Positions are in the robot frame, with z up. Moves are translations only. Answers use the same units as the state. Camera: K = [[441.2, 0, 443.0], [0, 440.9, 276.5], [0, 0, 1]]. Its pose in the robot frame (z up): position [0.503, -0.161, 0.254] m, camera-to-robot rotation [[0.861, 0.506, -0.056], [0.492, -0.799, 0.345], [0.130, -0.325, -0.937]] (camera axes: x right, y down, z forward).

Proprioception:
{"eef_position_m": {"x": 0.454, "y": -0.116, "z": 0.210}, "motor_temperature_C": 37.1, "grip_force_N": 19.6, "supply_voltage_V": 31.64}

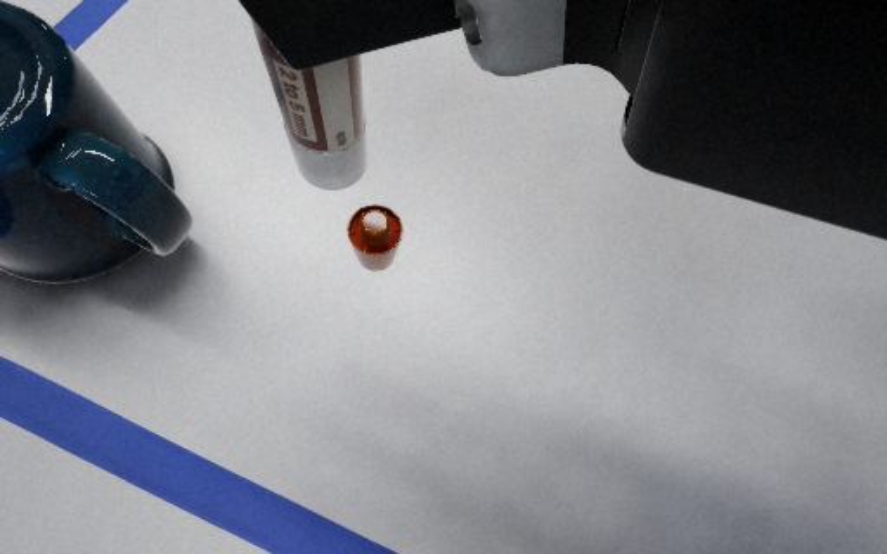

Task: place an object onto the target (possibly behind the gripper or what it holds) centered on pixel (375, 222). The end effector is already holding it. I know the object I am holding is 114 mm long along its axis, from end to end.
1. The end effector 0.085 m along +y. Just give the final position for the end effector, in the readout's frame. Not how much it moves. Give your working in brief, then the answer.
Now at {"x": 0.454, "y": -0.116, "z": 0.210}
Move by {"x": 0.000, "y": 0.085, "z": 0.000}
x: 0.454 + 0.000 = 0.454
y: -0.116 + 0.085 = -0.031
z: 0.210 + 0.000 = 0.210
Answer: {"x": 0.454, "y": -0.031, "z": 0.210}
